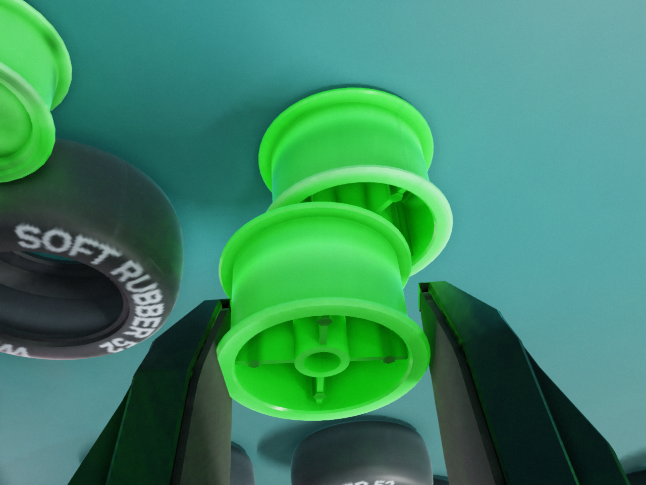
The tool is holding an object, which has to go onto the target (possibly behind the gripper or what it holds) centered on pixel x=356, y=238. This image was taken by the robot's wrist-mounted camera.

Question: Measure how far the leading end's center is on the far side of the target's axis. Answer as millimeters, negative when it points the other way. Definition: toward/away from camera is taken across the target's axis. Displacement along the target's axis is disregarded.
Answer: 3.8
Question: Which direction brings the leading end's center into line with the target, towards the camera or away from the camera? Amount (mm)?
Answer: Towards, 3.8 mm
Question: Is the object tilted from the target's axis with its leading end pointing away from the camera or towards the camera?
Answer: Away
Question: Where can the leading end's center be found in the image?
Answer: x=315, y=269
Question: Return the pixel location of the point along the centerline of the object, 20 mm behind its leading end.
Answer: x=322, y=366
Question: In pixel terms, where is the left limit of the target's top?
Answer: x=259, y=248
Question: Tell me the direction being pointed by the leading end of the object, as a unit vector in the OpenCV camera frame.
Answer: [-0.06, -0.73, 0.68]
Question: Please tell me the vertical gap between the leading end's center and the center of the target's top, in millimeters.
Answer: 2.9 mm
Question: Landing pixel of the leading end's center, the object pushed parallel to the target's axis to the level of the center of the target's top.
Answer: x=314, y=256
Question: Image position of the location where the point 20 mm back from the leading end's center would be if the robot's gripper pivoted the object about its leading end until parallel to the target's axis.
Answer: x=323, y=370
